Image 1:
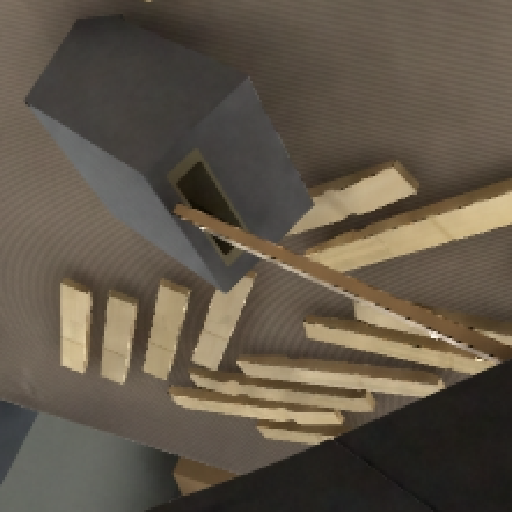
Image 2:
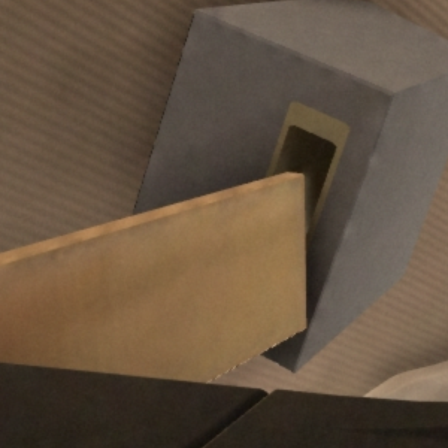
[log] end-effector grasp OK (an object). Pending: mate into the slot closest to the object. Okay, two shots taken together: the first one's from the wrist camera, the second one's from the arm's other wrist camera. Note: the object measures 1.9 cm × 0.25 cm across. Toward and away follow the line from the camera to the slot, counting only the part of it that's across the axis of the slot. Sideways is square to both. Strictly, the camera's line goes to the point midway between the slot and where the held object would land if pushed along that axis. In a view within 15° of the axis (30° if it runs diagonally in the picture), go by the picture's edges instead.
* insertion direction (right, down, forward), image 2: [0.44, -0.08, 0.89]
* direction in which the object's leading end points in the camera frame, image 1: [-0.73, -0.31, 0.61]
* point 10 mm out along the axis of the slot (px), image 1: (243, 229)
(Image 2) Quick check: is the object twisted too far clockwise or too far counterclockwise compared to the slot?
counterclockwise
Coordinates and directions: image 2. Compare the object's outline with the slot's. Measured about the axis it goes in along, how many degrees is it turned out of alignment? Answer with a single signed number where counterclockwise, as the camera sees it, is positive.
+21 degrees
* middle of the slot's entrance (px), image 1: (213, 210)
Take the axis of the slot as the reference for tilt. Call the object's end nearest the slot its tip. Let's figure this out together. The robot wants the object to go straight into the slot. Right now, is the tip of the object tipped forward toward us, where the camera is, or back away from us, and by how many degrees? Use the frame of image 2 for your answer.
Forward toward us, 4 degrees.
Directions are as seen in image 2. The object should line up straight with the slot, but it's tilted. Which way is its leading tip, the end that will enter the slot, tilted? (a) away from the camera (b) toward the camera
b
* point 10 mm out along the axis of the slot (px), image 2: (251, 236)
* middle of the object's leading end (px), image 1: (206, 224)
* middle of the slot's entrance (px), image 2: (284, 218)
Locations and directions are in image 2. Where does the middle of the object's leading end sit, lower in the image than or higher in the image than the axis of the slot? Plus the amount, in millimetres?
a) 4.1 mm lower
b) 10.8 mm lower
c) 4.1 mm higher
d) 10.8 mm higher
a
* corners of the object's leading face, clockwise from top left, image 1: (177, 201), (238, 233), (232, 244), (171, 213)
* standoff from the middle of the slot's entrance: 3.5 mm
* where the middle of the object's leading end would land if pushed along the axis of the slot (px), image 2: (307, 243)
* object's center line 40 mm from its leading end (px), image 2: (82, 339)
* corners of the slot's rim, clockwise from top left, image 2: (290, 123), (337, 144), (279, 311), (235, 287)
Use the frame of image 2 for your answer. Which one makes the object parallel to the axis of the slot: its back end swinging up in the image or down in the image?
down
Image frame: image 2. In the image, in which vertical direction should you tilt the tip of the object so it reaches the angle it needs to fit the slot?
Up
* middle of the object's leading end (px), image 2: (296, 250)
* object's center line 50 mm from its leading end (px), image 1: (408, 313)
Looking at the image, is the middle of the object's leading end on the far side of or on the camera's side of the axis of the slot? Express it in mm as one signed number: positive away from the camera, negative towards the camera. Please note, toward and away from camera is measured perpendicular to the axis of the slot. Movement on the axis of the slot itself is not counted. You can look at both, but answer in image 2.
-0.9
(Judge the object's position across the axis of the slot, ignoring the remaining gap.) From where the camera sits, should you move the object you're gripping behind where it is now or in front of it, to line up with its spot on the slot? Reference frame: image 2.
Behind
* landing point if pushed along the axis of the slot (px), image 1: (195, 217)
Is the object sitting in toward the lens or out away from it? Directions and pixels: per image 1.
in
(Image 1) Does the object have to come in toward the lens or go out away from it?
out
